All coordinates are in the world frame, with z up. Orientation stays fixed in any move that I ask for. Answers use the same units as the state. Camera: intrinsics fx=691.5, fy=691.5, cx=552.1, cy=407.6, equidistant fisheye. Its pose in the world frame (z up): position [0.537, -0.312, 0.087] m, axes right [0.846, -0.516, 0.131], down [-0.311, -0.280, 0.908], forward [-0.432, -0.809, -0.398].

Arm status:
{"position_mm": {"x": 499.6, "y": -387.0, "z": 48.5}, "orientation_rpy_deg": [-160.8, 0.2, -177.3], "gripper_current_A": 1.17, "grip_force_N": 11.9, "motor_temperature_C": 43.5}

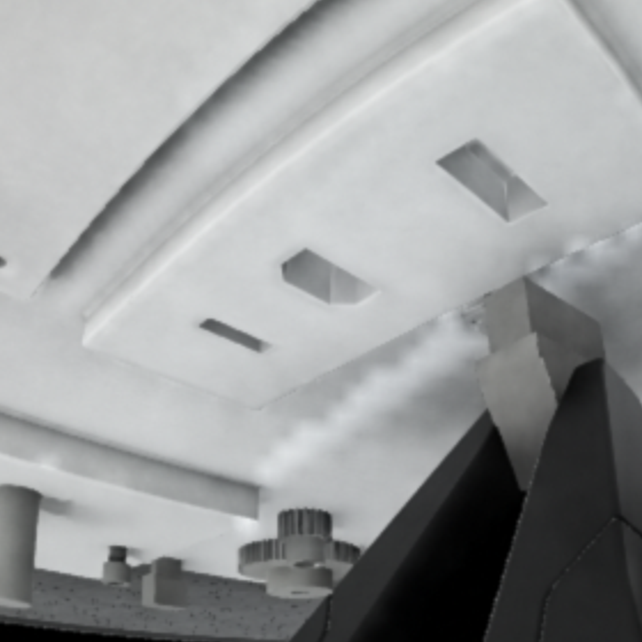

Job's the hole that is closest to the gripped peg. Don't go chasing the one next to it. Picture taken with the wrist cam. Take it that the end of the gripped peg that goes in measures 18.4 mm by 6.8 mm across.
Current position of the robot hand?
{"x": 499.6, "y": -387.0, "z": 48.5}

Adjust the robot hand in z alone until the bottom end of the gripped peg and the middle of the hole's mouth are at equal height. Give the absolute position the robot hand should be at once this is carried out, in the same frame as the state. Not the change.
{"x": 499.6, "y": -387.0, "z": 26.8}
